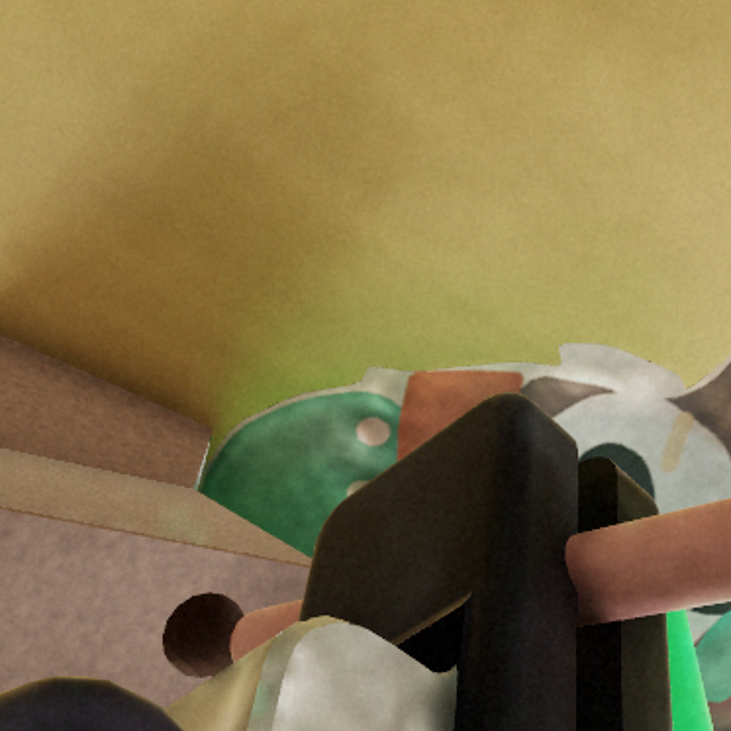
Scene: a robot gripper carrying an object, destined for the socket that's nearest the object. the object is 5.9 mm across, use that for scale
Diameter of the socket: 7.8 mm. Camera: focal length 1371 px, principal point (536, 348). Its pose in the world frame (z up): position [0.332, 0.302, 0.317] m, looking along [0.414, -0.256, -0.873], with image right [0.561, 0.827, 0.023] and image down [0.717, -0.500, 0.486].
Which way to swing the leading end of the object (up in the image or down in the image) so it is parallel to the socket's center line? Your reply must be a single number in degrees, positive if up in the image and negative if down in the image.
19
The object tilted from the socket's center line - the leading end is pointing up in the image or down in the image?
down
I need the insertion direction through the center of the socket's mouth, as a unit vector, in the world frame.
[0.00, -0.60, -0.80]
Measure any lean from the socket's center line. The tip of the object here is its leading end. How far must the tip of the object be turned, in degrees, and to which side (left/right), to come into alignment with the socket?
15 degrees, right
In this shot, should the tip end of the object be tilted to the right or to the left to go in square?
It should be tilted to the right.
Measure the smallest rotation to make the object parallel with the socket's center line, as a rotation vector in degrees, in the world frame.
[24, 4, -3]
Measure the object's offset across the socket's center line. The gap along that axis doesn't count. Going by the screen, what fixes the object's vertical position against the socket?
Bring it lower
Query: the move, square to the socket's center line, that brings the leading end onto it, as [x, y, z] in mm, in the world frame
[1.0, -1.3, 1.0]
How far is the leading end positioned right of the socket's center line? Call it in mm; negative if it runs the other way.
0.6
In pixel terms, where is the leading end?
(251, 647)
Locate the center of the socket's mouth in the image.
(205, 635)
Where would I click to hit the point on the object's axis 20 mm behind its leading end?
(397, 617)
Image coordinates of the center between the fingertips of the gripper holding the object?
(490, 502)
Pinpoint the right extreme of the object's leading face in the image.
(279, 642)
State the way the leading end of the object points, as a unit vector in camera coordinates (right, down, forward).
[-0.69, 0.26, 0.67]
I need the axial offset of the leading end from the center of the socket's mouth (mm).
10.9 mm
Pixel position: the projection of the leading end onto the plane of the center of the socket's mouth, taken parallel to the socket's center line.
(211, 614)
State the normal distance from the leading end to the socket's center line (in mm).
1.9 mm
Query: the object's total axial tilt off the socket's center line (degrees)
25 deg
